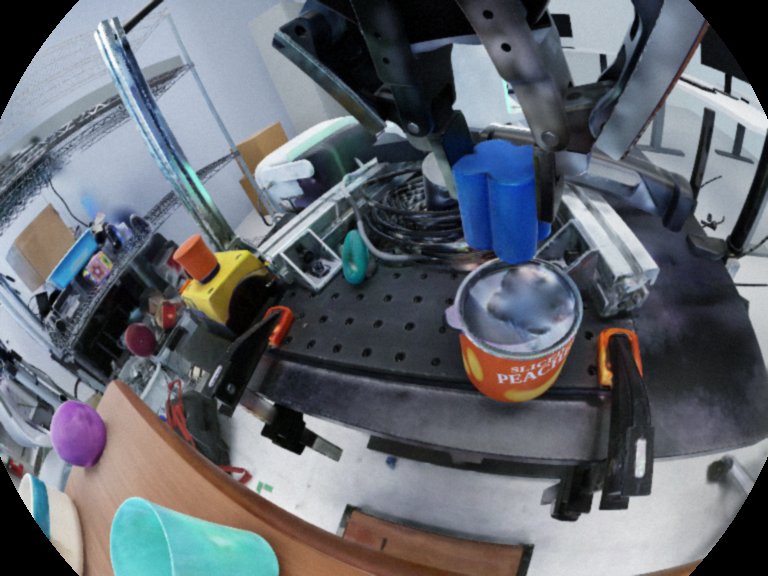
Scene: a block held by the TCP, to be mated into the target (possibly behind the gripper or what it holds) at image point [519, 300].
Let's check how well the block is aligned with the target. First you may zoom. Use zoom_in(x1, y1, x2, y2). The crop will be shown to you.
zoom_in(380, 90, 680, 390)
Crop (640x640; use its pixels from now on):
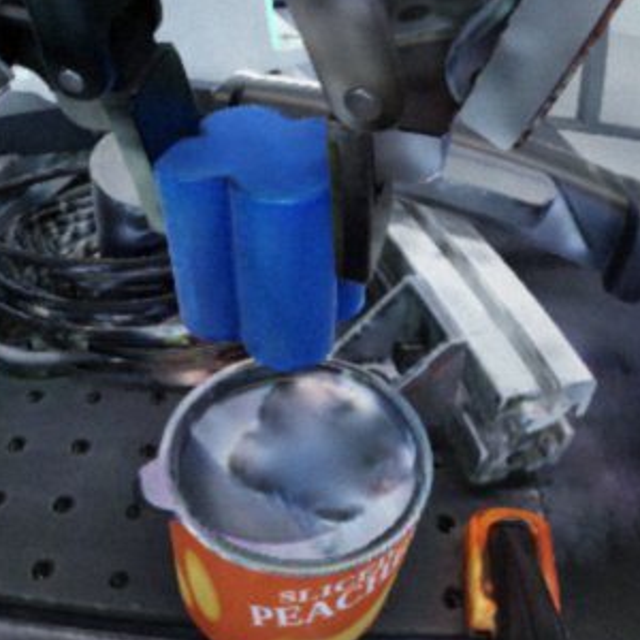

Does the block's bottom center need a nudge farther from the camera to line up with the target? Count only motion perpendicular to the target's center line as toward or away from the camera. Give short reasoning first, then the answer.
Bottom at (273, 304), target at (297, 448)
Gap along the axis ≈ 22.6 mm
Pushed straight in, it lands at (273, 375)
Its miss has a component of 70.8 px farther from the camera
Scale that way ≈ 3.08 px/mm
Offset = 70.8 / 3.08 = 23.0 mm
=> No

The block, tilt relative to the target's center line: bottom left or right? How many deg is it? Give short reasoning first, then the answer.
Bottom at (273, 304)
30 mm back along its center line: (267, 189)
If it were straight, that would be at (268, 187)
The difference has a component of 1.4 px left
At about 4.91 px/mm, that's 1.4 / 4.91 = 0.3 mm
Its rear end leans asin(0.3 / 30) = 1° that way, so its bottom points right
=> Right, 1°

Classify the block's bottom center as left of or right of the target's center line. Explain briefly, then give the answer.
Bottom at (273, 304), target at (297, 448)
Gap along the axis ≈ 22.6 mm
Pushed straight in, it lands at (273, 375)
Its miss has a component of 26.8 px left
Scale that way ≈ 4.06 px/mm
Offset = 26.8 / 4.06 = 6.6 mm
=> Left
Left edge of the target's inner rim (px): (175, 440)
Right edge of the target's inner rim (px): (417, 456)
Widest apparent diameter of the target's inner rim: 243 px
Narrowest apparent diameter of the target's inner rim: 197 px
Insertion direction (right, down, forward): [0.29, 0.66, 0.69]
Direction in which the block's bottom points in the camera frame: [0.31, 0.64, 0.70]
